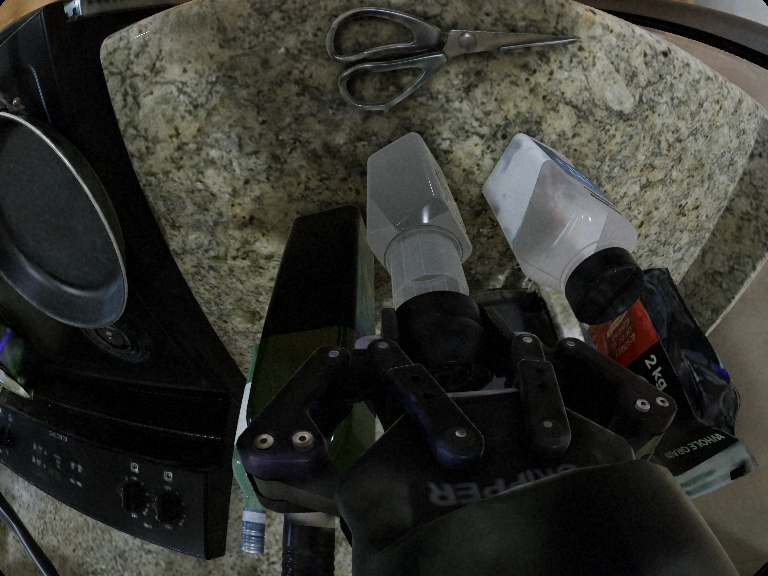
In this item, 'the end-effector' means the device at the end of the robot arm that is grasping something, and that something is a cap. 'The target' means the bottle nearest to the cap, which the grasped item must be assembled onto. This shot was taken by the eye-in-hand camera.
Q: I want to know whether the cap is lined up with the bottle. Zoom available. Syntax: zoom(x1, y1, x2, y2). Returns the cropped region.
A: zoom(340, 230, 520, 410)
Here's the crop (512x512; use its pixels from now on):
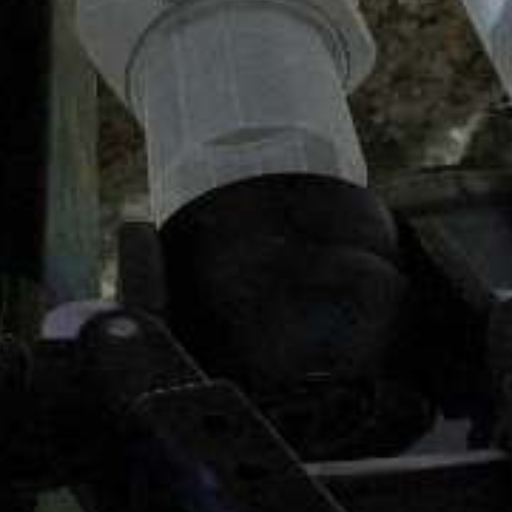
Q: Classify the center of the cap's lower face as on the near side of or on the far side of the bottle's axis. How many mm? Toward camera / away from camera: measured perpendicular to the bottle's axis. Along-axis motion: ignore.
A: 8.5 mm to the far side
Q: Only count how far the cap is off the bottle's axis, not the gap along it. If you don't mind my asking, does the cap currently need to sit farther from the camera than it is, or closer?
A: closer
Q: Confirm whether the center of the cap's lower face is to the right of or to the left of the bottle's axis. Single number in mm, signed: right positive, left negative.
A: +0.3
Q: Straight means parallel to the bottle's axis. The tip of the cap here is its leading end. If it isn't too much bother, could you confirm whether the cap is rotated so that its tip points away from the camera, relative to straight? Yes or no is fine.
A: No
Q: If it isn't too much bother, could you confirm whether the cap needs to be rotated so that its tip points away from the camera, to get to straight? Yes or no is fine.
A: Yes
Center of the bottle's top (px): [260, 199]
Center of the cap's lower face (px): [271, 251]
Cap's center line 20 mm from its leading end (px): [285, 342]
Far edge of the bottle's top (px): [271, 263]
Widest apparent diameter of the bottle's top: 216 px
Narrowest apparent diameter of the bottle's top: 141 px
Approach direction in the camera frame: [-0.04, -0.72, 0.69]
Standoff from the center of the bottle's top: 6.1 mm
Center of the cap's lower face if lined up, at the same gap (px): [264, 224]
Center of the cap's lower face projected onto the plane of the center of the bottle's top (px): [266, 226]
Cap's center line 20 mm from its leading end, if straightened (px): [285, 339]
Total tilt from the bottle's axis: 3 degrees
